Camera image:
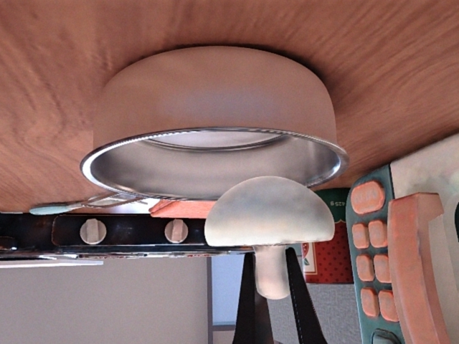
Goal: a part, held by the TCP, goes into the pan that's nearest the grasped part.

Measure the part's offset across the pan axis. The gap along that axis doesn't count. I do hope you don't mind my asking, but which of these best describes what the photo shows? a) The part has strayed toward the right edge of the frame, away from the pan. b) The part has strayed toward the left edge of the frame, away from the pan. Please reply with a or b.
a
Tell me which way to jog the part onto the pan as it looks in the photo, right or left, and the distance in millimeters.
Left, 18.1 millimeters
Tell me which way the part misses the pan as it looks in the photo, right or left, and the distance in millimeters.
Right, 18.1 millimeters
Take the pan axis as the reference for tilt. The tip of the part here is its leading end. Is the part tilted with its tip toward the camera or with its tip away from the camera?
It's tilted 5° with its tip toward the camera.
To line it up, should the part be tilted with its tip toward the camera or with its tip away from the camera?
Tilt it 5° with its tip away from the camera.
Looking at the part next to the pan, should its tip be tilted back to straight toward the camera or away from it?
Its tip should be tilted back away from the camera.
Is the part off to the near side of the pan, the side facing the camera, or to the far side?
near
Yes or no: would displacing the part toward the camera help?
No
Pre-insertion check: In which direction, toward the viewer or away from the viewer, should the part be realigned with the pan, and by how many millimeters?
Away from the viewer, 7.6 mm
